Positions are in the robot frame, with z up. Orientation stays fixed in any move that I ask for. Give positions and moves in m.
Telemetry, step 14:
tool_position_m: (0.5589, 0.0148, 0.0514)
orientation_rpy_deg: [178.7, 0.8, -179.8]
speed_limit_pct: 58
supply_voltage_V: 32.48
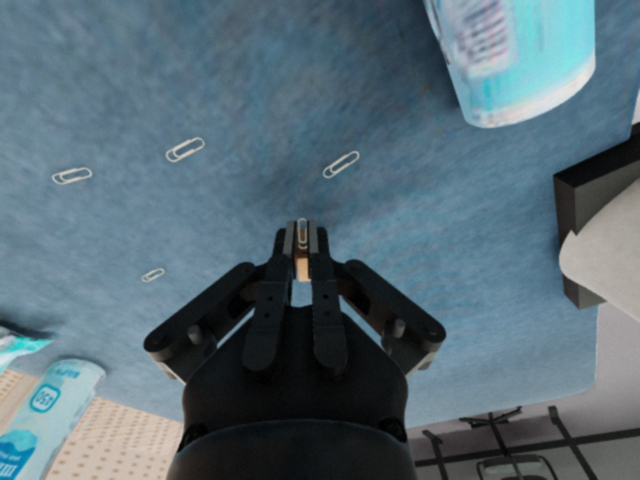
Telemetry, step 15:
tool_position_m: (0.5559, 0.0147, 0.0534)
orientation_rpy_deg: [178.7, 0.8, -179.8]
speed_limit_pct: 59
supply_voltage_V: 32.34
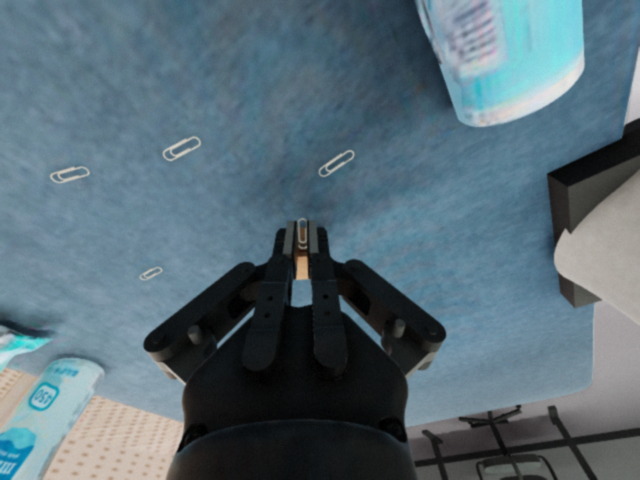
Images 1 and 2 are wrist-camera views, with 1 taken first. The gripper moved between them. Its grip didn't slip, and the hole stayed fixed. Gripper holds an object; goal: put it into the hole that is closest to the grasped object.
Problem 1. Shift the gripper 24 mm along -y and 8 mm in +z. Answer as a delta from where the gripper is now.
(0.0000, -0.0240, 0.0080)

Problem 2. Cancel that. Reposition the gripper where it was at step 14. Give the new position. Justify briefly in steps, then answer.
Now at (0.5559, 0.0147, 0.0534)
Move by (0.0030, 0.0001, -0.0020)
x: 0.5559 + 0.0030 = 0.5589
y: 0.0147 + 0.0001 = 0.0148
z: 0.0534 - 0.0020 = 0.0514
Answer: (0.5589, 0.0148, 0.0514)
